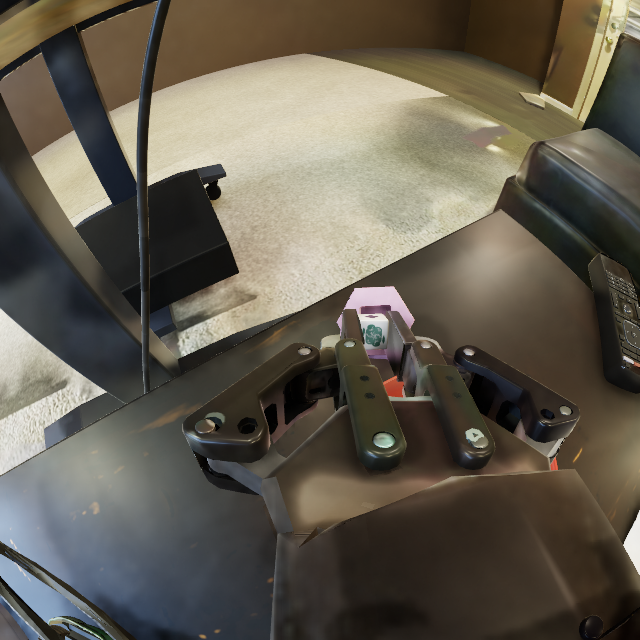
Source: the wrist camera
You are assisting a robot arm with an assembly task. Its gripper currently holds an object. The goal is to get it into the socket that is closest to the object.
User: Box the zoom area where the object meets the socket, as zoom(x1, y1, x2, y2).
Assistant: zoom(330, 270, 430, 370)
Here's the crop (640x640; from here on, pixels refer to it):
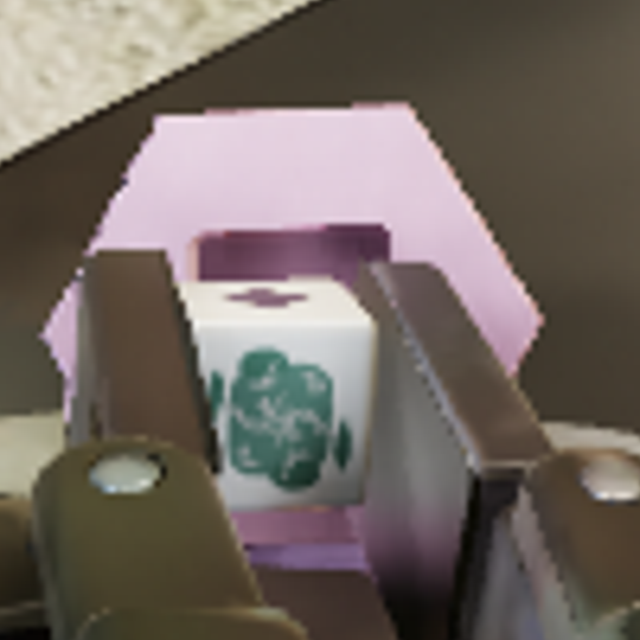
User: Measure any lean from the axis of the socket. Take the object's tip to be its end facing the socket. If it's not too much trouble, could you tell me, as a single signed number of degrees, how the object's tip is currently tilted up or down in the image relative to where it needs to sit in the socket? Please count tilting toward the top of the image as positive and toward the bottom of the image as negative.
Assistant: +12°
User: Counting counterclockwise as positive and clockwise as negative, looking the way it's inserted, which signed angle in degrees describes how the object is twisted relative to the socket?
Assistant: -4°
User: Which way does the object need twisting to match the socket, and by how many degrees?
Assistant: Counterclockwise, 4°
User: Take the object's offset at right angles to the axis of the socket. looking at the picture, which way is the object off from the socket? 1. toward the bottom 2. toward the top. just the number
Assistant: 1
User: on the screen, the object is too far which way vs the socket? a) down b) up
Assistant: a
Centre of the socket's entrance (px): [291, 329]
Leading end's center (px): [246, 368]
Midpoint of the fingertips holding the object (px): [255, 360]
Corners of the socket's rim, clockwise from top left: [186, 229], [389, 221], [395, 430], [193, 435]
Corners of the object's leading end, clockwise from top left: [158, 276], [340, 276], [330, 457], [153, 458]
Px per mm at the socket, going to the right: 11.1
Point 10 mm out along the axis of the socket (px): [286, 332]
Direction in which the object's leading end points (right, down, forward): [0.00, -0.24, 0.97]
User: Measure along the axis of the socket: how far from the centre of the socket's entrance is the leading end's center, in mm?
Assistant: Unclear when looking along the axis: probably 0 to 12 mm. A look from the side would help.
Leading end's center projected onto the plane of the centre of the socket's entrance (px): [250, 365]
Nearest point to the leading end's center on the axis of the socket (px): [288, 331]
